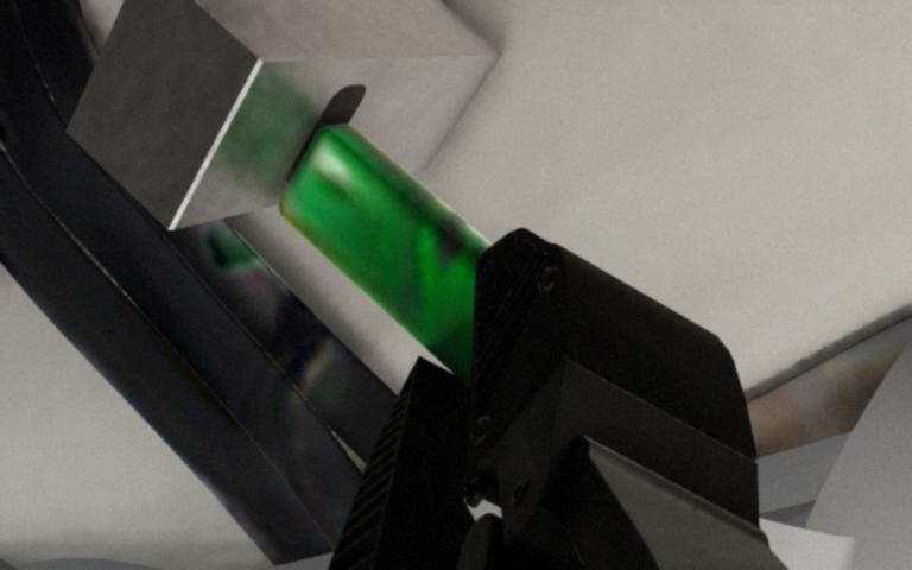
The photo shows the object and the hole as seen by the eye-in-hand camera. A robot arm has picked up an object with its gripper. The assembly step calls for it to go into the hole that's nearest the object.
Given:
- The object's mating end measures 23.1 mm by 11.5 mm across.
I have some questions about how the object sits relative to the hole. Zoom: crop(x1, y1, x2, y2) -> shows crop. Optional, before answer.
crop(190, 10, 530, 350)
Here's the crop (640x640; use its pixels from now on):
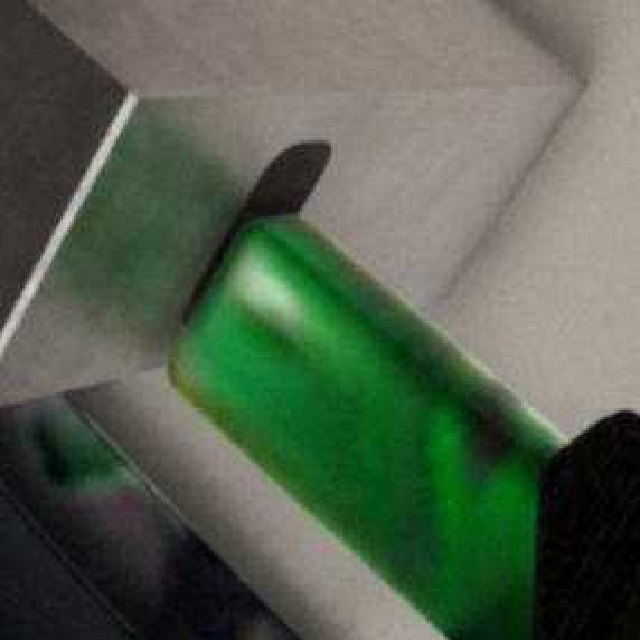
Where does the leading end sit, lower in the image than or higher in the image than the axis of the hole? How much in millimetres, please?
lower, 6.5 mm
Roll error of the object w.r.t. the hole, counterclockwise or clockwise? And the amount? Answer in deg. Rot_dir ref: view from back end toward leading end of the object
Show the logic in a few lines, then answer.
Across its leading end, its midline runs from (178, 365) to (267, 206)
Matched to the hole, that would run from (177, 366) to (268, 206)
So it's rolled about 1° counterclockwise
Answer: counterclockwise, 1°
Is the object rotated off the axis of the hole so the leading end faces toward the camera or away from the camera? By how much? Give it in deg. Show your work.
If it were straight, the object would be seen about 67° from end-on
It's seen about 65° from end-on
Its back end leans 67 - 65 = 2° toward the camera, so its leading end points away from the camera
Answer: away, 2°
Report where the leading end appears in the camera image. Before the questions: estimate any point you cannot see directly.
(221, 288)
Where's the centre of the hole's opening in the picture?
(256, 235)
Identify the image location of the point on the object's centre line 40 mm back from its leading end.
(496, 537)
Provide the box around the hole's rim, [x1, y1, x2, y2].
[183, 140, 330, 326]
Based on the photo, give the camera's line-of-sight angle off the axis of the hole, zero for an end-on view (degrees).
67°
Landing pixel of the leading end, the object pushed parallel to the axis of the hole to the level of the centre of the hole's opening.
(218, 285)
